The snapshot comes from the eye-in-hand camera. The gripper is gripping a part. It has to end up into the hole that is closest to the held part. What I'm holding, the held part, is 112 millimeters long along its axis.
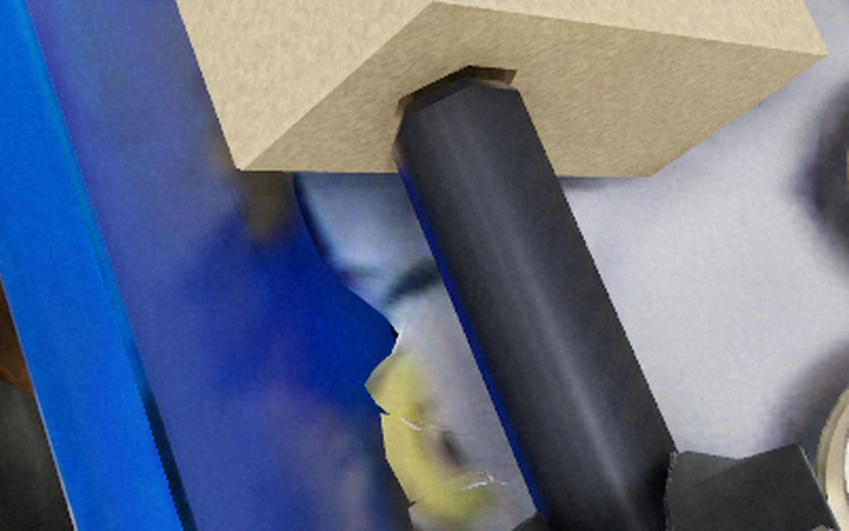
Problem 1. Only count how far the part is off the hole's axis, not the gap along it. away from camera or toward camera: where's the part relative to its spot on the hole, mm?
toward camera, 2 mm
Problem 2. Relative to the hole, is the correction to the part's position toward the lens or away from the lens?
Away from the lens
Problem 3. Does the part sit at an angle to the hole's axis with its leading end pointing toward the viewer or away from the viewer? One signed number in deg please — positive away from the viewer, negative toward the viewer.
1
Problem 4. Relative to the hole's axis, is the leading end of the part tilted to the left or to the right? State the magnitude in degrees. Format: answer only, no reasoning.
1° left
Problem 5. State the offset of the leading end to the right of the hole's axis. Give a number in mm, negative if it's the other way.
-1
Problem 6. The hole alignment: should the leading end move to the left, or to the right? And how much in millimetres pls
1 mm right
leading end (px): (448, 107)
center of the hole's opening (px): (451, 101)
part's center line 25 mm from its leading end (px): (527, 293)
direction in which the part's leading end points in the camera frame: [-0.37, -0.88, 0.30]
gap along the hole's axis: 1 mm
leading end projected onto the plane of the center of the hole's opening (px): (444, 98)
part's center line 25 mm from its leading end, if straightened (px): (525, 294)
